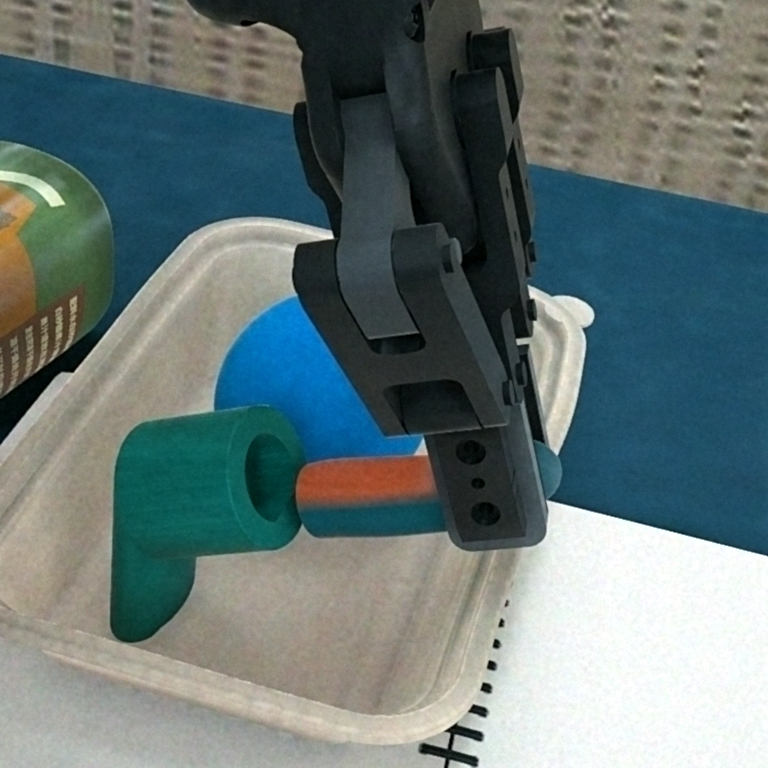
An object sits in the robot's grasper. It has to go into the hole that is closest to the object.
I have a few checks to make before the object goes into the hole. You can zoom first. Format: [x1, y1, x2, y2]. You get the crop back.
[120, 330, 430, 640]
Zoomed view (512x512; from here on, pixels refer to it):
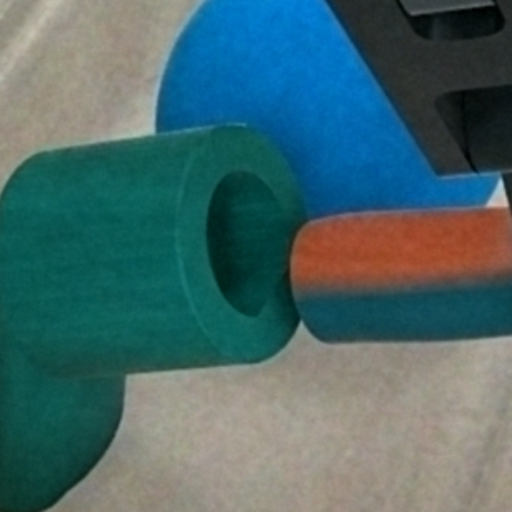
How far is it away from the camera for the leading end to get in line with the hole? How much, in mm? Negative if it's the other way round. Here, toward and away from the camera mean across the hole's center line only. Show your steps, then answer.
Leading end at [322, 280], hole at [248, 242]
Gap along the axis ≈ 3.3 mm
Pushed straight in, it lands at [303, 282]
Its miss has a component of 50.6 px away from the camera
Scale that way ≈ 3.72 px/mm
Offset = 50.6 / 3.72 = 13.6 mm
Answer: -13.6
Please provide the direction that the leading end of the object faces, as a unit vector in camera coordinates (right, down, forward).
[-0.89, 0.12, 0.45]
